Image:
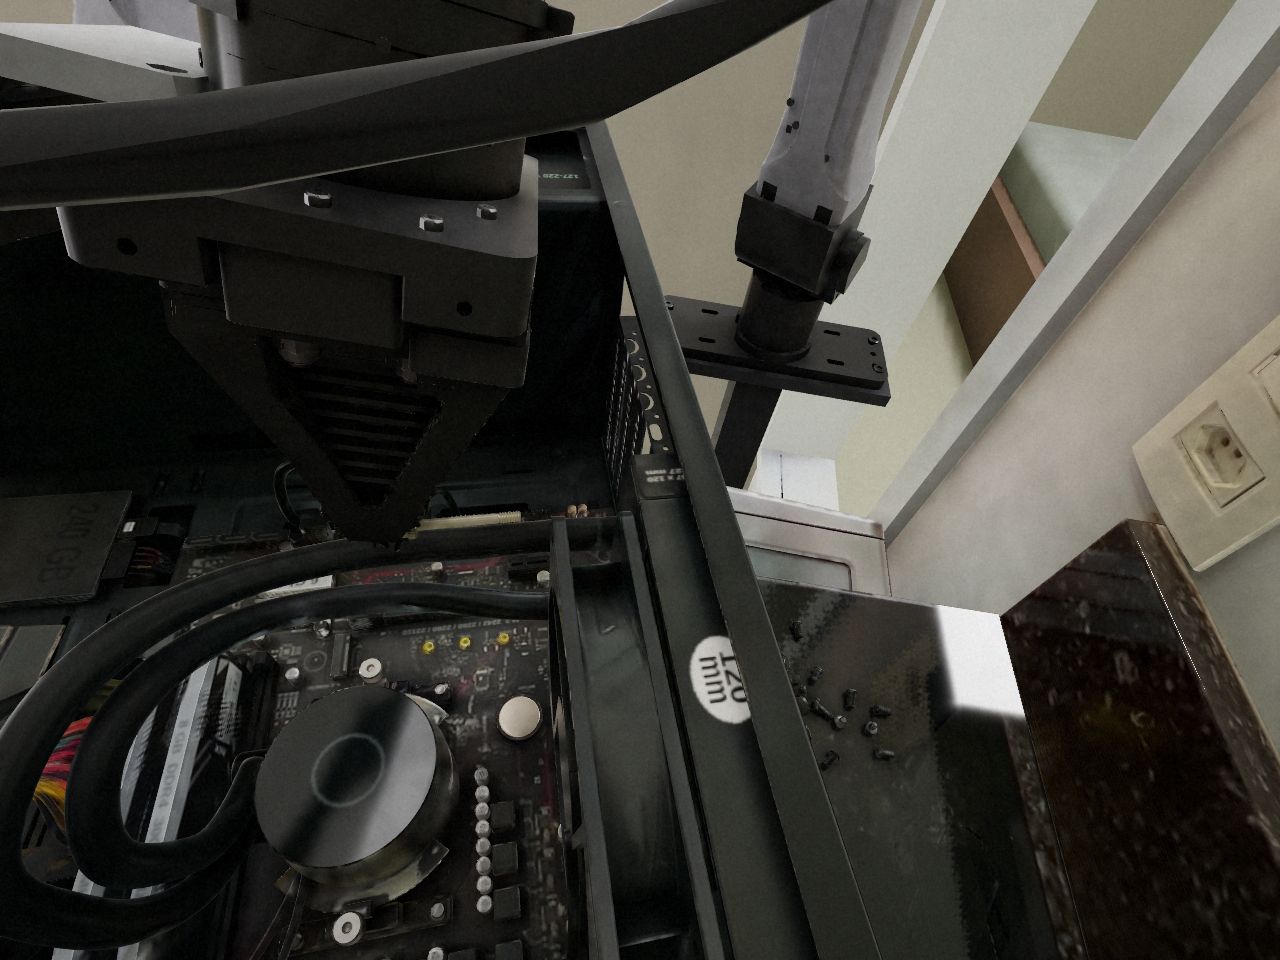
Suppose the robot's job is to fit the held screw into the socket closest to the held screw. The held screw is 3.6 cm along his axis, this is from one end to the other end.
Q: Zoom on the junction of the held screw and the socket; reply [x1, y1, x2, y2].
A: [410, 430, 590, 610]
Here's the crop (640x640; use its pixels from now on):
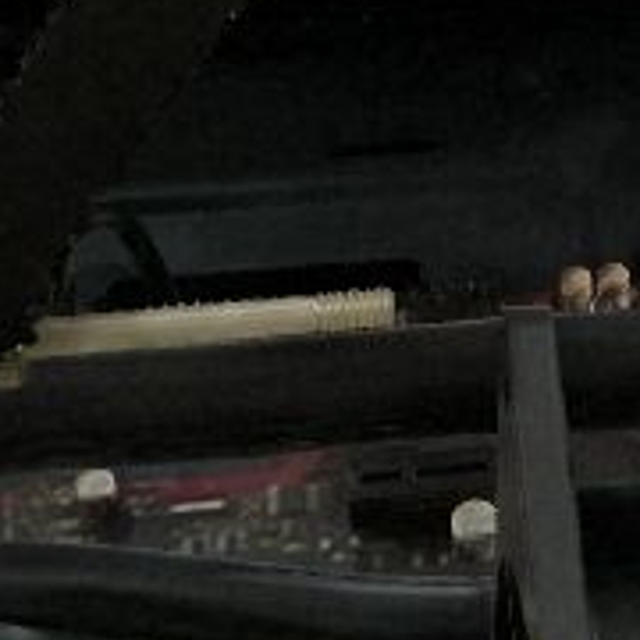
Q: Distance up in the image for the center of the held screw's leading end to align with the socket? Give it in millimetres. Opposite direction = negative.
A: -8.6
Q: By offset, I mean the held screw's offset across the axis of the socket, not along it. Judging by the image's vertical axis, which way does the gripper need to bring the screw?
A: Down
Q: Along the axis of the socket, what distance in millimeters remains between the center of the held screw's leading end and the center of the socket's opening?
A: 8.9 mm
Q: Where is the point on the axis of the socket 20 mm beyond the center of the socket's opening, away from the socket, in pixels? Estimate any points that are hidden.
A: (268, 419)
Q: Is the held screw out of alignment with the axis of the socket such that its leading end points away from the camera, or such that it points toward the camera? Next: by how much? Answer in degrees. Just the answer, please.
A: 0 deg
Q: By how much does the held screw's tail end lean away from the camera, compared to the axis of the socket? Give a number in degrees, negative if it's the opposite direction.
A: 0
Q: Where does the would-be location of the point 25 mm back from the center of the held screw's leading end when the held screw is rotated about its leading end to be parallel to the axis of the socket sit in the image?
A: (88, 332)
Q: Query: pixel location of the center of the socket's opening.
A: (507, 397)
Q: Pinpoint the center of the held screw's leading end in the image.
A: (394, 306)
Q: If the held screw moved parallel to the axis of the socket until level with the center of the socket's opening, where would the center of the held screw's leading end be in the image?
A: (499, 297)
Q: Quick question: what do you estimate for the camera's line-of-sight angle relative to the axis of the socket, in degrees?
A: 87 deg
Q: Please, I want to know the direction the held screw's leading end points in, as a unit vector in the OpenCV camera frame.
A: [0.98, -0.08, 0.20]
